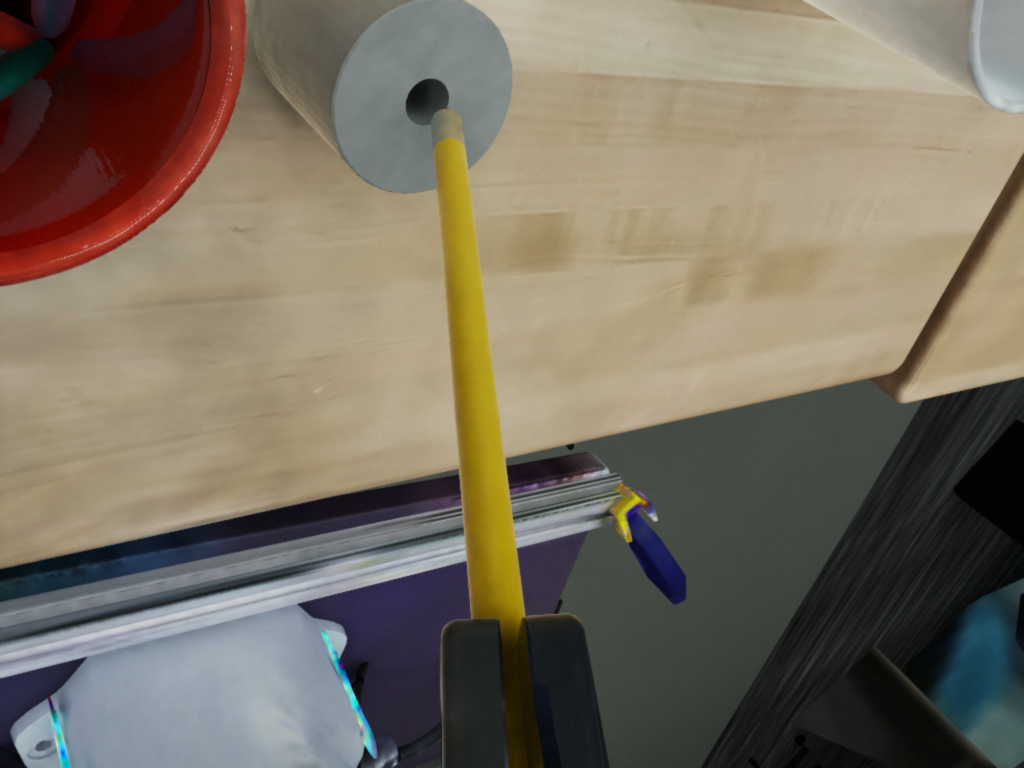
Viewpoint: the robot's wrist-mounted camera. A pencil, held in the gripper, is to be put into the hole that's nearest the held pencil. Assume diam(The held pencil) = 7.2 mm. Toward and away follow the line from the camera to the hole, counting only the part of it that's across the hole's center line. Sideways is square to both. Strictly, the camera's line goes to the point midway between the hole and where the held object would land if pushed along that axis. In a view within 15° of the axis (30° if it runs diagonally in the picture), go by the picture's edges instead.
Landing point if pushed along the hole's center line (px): (420, 96)
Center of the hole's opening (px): (427, 102)
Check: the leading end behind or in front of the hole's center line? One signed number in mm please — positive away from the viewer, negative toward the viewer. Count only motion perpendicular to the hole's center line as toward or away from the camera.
-2.7
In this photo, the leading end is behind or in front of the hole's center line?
In front
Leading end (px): (445, 118)
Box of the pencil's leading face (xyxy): [432, 106, 459, 130]
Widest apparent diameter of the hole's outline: 49 px
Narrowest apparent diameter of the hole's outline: 40 px
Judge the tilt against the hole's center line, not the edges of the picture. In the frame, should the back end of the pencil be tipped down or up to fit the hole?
up
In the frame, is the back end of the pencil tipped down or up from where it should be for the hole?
down
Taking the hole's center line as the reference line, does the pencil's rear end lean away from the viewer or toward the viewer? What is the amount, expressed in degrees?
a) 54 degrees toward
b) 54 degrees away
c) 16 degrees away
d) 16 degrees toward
d
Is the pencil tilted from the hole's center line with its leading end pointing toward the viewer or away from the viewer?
Away
